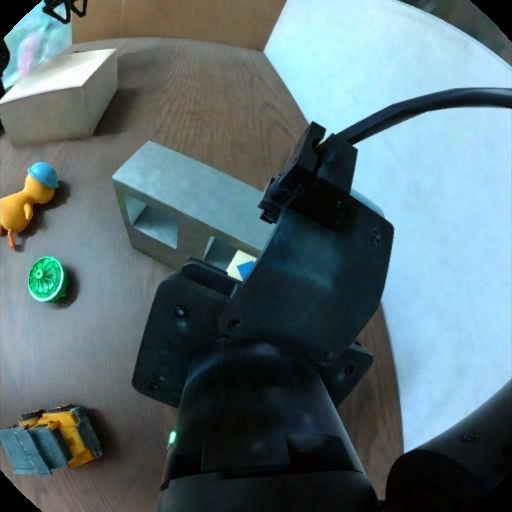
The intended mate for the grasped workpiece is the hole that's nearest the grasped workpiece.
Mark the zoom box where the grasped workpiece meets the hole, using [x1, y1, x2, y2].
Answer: [160, 150, 360, 350]
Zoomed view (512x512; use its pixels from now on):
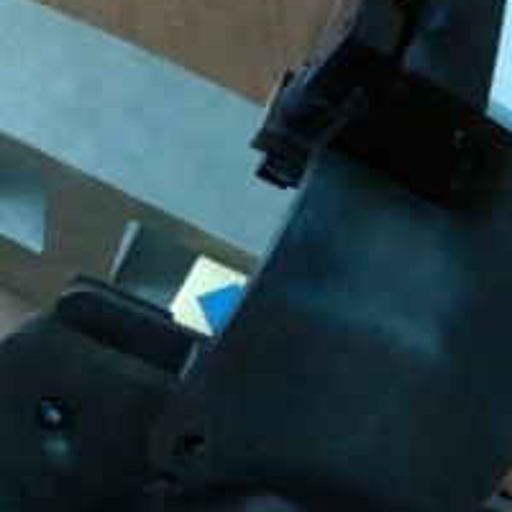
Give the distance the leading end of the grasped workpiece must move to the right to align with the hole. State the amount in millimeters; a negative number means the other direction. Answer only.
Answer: -22
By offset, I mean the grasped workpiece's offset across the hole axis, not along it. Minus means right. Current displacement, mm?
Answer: -22 mm
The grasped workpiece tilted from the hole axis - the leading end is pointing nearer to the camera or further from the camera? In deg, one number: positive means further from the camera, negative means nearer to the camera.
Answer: -2
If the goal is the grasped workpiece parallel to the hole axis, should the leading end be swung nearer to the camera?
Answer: No
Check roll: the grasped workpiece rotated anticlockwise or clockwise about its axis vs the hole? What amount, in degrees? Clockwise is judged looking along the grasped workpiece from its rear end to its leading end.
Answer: Anticlockwise, 1°
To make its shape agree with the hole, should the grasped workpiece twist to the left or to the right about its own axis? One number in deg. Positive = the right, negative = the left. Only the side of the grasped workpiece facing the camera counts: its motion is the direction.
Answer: 1
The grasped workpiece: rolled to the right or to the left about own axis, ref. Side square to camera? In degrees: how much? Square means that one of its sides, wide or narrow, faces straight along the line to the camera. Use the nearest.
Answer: Right, 11°
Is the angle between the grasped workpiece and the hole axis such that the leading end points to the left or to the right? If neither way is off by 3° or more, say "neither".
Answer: neither
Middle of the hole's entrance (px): x=189, y=291
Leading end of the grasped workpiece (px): x=253, y=318
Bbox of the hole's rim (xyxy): [107, 218, 291, 346]
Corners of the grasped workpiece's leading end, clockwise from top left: x=201, y=253, x=357, y=326, x=293, y=366, x=167, y=310
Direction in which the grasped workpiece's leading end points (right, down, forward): [0.32, -0.83, 0.46]
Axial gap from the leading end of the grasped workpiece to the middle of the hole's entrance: 1 mm
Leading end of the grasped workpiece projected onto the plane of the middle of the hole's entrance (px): x=254, y=315
